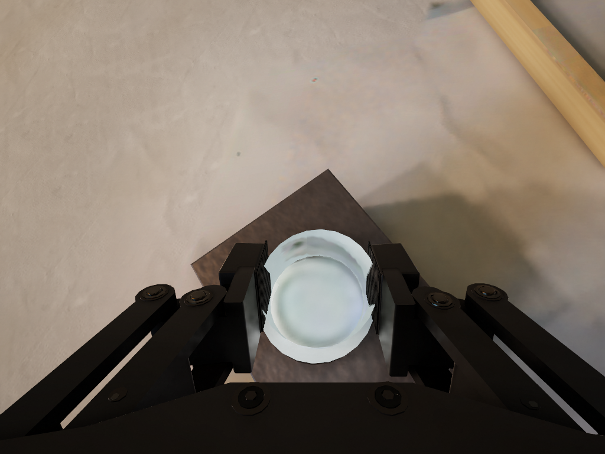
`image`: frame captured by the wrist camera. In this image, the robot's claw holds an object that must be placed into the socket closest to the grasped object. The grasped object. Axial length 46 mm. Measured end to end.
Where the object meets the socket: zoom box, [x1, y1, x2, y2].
[240, 200, 450, 410]
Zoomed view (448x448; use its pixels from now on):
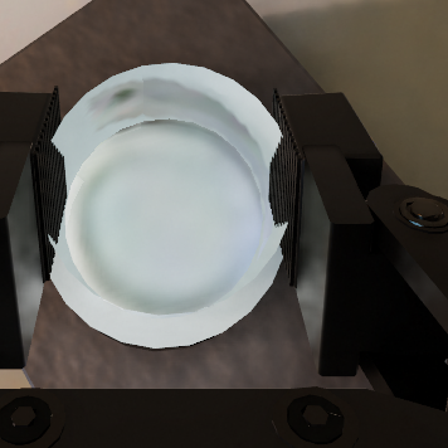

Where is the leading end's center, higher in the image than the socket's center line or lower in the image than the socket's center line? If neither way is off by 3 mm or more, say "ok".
ok

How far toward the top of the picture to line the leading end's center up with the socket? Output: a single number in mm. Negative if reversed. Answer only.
0

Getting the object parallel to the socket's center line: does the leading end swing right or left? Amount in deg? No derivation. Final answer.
right, 8 deg

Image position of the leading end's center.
[161, 231]

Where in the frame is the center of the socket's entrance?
[161, 233]

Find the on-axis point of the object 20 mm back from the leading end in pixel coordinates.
[161, 215]

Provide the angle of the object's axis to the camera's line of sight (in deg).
6 deg

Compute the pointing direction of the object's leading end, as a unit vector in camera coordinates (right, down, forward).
[0.04, 0.34, 0.94]

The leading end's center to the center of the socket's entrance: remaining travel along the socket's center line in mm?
Hard to tell from nearly end-on: roughly 0 to 6 mm. A look from the side would help.

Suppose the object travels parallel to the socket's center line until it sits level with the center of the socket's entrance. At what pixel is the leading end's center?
[163, 232]
